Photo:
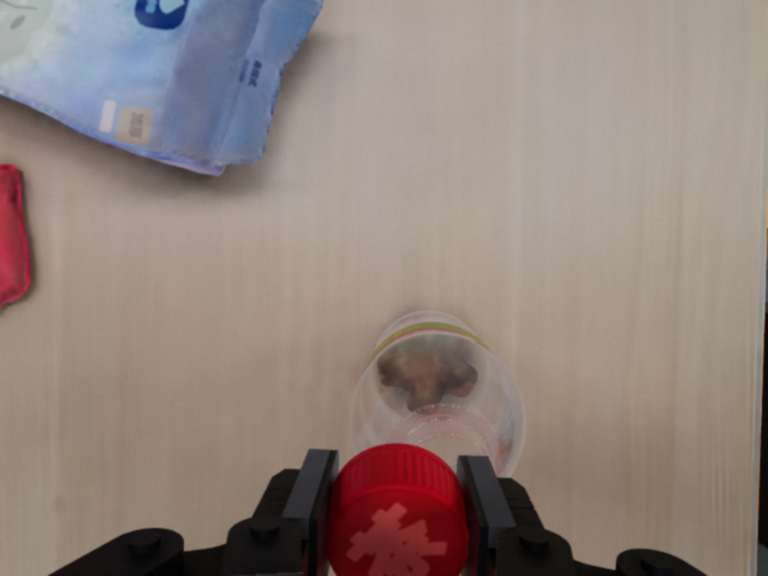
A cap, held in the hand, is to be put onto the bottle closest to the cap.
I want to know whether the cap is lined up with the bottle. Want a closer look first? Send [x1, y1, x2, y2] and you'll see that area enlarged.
[180, 216, 540, 576]
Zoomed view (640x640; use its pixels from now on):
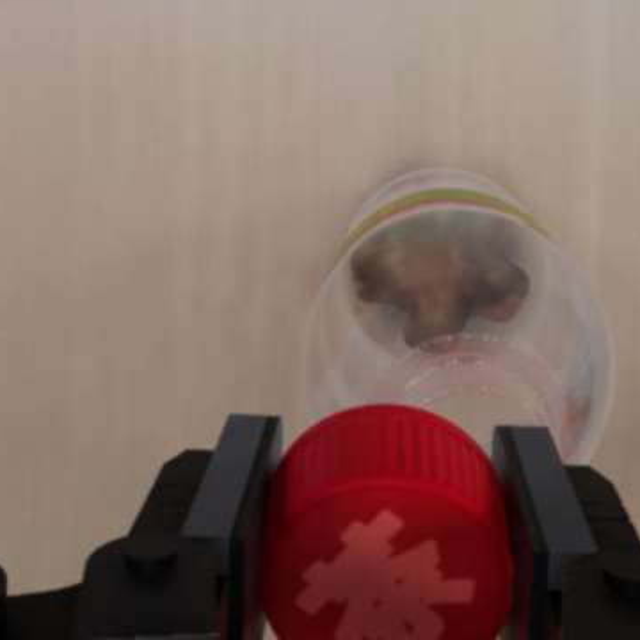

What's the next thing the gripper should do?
Swing the cap's back end 13° nearer to the camera, pivoting on its leading end. Move the cap 11.6 mm to the right and 0.6 mm further from the camera. Then slide it straight on.

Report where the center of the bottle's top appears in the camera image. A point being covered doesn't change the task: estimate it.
x=474, y=475

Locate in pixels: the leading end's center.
x=385, y=509

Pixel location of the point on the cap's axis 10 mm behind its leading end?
x=385, y=558

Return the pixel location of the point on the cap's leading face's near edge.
x=383, y=402

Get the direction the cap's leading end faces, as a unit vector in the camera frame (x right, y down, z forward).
[0.03, -0.25, 0.97]

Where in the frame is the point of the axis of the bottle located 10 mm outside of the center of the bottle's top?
x=477, y=500

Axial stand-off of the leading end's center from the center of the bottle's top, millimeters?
15.0 mm

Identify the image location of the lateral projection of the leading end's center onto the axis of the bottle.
x=479, y=514

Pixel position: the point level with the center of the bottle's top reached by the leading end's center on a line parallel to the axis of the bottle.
x=389, y=470
